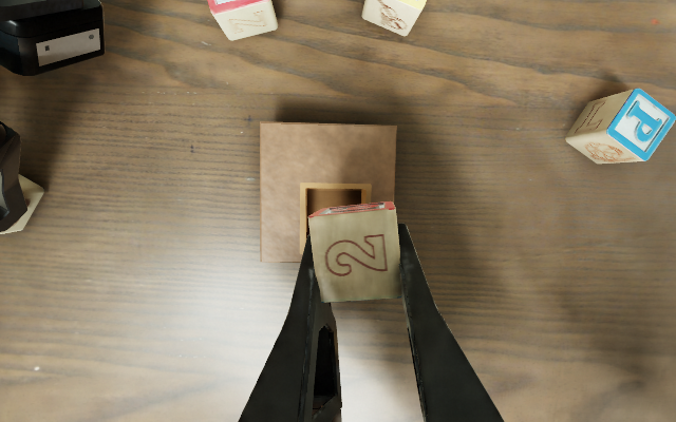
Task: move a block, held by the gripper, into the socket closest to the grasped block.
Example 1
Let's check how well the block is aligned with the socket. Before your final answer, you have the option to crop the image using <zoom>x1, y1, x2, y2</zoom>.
<zoom>270, 170, 440, 340</zoom>
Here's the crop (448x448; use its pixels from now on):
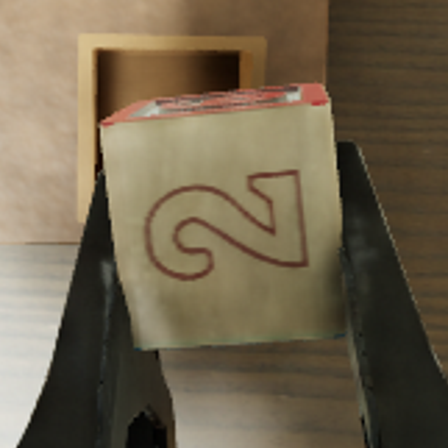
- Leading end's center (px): (237, 184)
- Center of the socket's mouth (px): (171, 130)
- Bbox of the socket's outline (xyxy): [90, 48, 252, 210]
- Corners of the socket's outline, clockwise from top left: (92, 48), (252, 51), (247, 210), (90, 209)
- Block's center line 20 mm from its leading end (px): (229, 212)
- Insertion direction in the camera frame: [-0.05, -0.09, 0.99]

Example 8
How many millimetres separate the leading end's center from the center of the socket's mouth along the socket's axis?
Unclear when looking along the axis: about 28 to 46 mm. A side view would help.
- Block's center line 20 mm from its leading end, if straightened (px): (255, 210)

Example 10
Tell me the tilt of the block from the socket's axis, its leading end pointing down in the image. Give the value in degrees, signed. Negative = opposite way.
-1

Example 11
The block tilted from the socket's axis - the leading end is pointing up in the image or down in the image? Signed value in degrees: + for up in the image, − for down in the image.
1

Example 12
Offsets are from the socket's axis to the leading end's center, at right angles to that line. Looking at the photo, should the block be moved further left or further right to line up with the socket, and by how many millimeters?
Further left, 9.1 mm

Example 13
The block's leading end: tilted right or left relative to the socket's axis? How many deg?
10° right

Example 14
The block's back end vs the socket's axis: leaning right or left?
Left

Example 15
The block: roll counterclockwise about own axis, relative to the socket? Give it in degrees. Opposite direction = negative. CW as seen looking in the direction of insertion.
8

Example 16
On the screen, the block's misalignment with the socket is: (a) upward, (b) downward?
(b) downward

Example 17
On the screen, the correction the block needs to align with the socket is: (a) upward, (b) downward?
(a) upward

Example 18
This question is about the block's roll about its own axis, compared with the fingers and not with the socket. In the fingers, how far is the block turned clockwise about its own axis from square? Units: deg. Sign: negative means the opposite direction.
2
